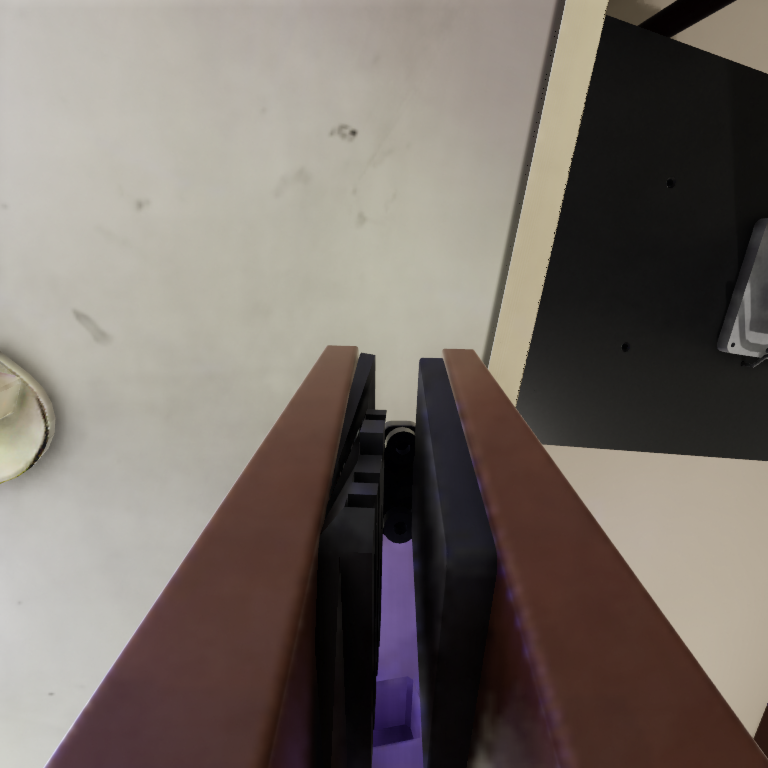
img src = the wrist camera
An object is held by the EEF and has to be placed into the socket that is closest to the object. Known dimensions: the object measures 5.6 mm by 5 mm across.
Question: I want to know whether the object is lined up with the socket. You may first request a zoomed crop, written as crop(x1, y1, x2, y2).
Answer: crop(170, 328, 610, 768)
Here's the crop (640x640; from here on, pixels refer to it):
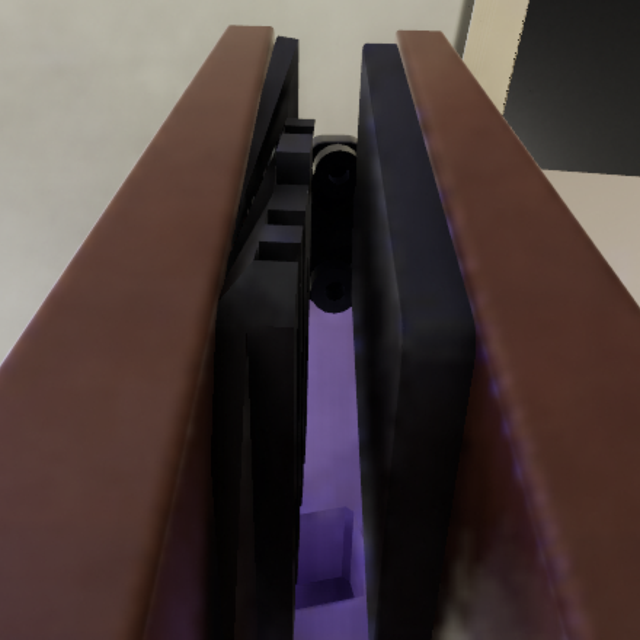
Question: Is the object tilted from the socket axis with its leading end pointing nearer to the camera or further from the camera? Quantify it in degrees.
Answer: Nearer, 3°
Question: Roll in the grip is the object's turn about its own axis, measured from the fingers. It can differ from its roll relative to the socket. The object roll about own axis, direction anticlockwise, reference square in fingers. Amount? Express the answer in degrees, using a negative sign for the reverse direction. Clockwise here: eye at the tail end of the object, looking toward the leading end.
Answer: 5
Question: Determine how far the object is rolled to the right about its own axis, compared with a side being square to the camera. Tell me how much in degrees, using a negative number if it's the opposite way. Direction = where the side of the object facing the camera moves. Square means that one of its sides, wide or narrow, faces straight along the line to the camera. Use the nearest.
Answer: 7
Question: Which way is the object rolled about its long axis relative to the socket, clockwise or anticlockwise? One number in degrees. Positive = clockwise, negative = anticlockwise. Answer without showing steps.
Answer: 9
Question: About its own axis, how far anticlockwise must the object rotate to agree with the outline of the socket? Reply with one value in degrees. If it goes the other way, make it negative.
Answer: 9
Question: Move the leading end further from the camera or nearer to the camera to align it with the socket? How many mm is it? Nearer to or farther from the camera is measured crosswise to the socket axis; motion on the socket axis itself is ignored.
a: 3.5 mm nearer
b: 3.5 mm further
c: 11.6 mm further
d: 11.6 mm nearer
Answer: a
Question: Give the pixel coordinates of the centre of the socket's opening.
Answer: [315, 555]
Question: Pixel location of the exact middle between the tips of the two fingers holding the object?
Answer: [329, 161]
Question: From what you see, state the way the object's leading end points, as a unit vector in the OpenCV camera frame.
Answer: [-0.03, 0.98, 0.20]
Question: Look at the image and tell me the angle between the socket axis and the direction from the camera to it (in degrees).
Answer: 41°
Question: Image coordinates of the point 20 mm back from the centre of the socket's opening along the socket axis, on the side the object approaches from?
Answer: [322, 396]
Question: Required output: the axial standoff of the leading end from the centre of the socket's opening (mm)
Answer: 28.5 mm
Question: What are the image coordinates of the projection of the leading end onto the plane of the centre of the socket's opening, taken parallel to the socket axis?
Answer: [321, 527]
